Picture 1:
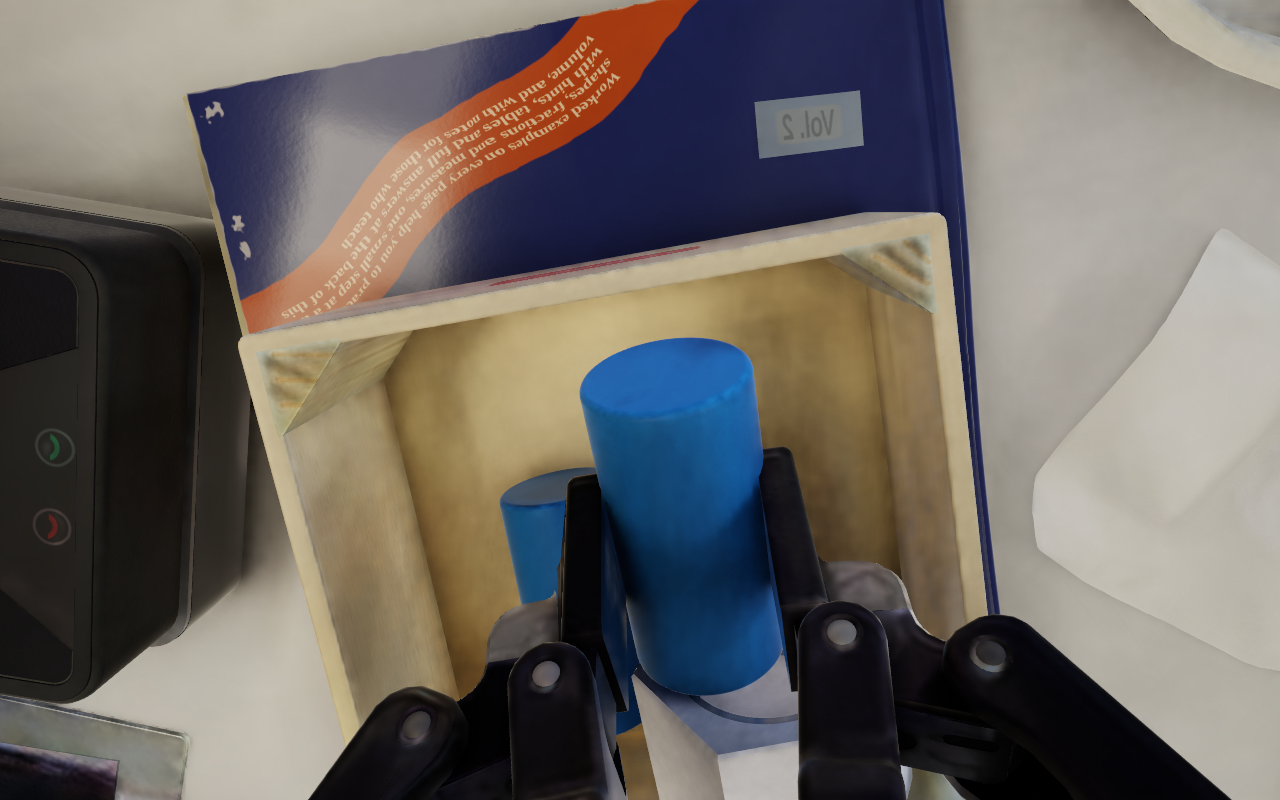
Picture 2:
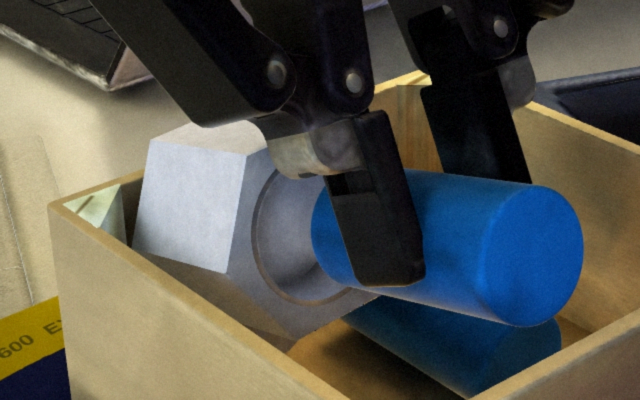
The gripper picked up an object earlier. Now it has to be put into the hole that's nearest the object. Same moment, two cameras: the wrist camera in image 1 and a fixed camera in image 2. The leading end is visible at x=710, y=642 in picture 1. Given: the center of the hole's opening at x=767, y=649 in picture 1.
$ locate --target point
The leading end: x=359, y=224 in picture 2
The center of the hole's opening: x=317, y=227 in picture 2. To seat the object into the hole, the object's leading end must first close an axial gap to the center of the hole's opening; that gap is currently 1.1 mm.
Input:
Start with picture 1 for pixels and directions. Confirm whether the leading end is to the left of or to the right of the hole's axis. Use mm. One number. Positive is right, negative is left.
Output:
-11

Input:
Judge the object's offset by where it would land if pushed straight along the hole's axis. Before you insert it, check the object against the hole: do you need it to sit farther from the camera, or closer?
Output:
Closer
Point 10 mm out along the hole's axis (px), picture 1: x=762, y=609
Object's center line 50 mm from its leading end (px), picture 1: x=673, y=424
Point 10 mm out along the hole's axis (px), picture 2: x=343, y=232
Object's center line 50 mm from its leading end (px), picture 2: x=502, y=251
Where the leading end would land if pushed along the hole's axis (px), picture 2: x=356, y=224
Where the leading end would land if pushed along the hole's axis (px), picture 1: x=711, y=646
